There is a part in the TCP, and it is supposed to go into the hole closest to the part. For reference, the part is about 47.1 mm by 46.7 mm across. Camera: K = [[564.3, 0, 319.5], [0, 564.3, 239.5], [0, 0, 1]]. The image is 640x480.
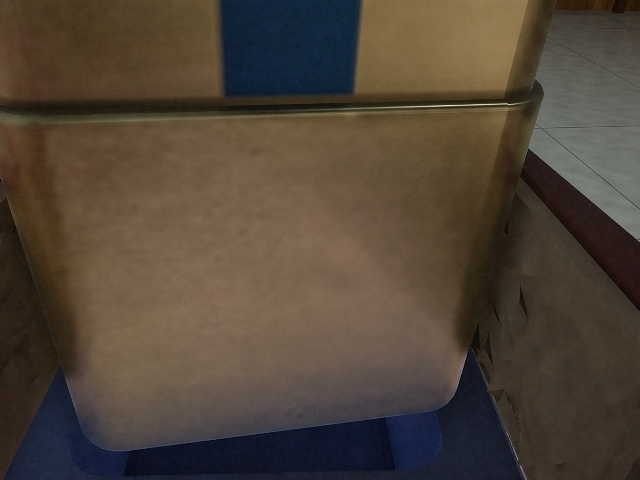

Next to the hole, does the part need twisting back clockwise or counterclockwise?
clockwise
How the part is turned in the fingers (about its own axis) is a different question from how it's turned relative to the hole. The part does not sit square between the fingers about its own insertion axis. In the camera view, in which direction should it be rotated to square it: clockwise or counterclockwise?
Clockwise
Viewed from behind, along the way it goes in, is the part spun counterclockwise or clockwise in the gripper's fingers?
counterclockwise
